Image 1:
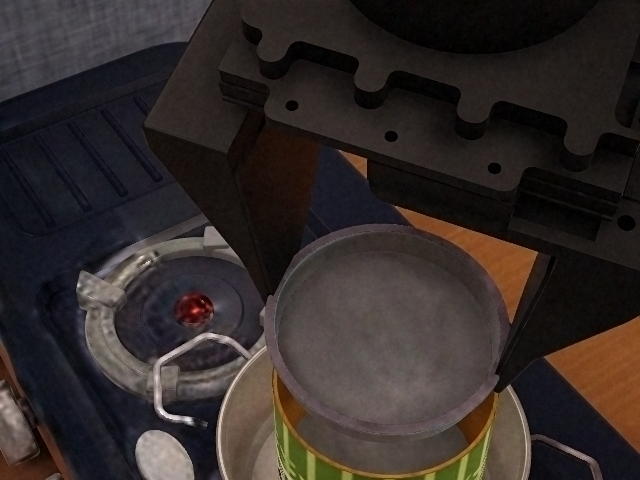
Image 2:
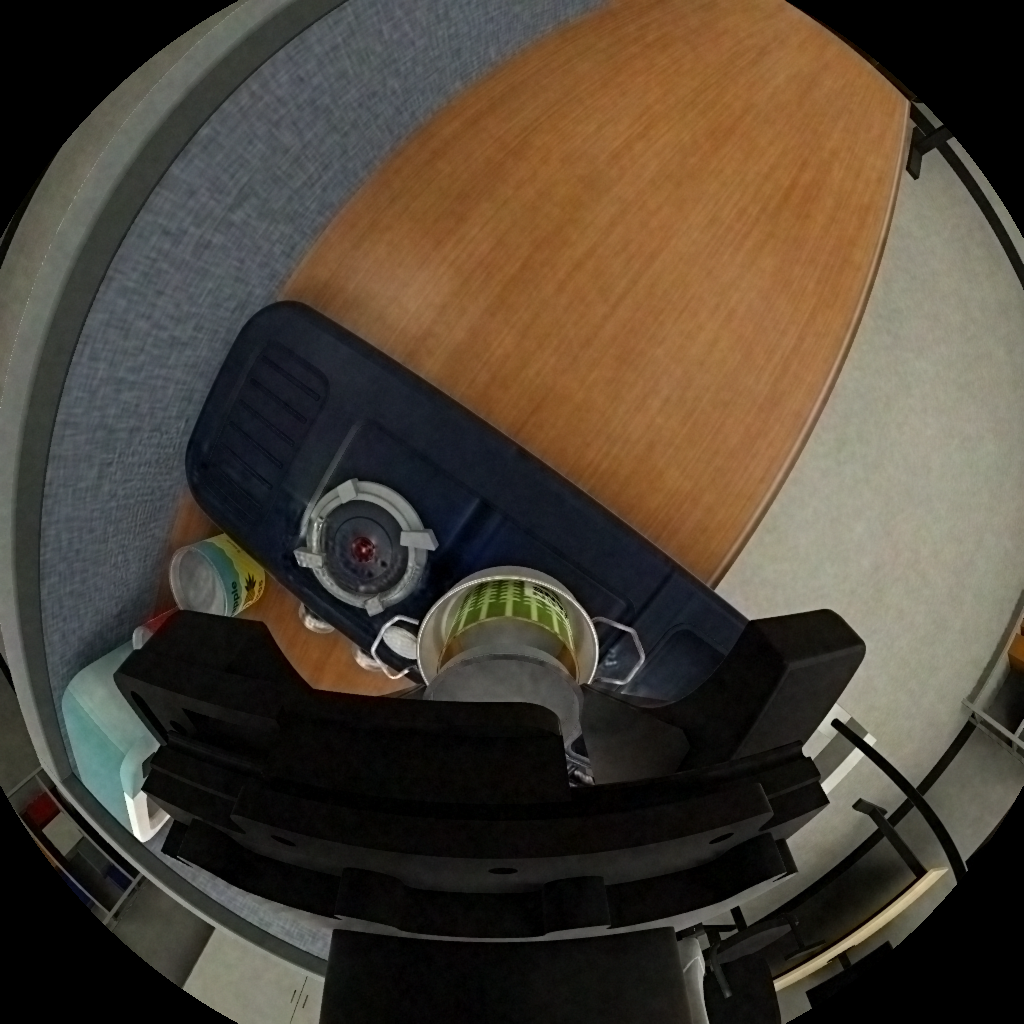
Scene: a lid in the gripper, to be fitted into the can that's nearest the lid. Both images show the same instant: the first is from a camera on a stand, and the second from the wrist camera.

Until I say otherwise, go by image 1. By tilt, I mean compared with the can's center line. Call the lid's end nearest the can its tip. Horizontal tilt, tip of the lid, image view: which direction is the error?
Left
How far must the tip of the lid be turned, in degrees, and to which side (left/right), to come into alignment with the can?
2 degrees, right
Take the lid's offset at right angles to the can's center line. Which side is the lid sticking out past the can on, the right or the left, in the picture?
left
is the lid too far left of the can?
yes
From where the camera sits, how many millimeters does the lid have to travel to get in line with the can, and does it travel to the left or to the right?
1.1 mm, to the right
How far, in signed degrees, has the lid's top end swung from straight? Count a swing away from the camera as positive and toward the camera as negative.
-6°
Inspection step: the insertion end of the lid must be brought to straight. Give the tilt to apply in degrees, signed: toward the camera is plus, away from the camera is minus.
6°
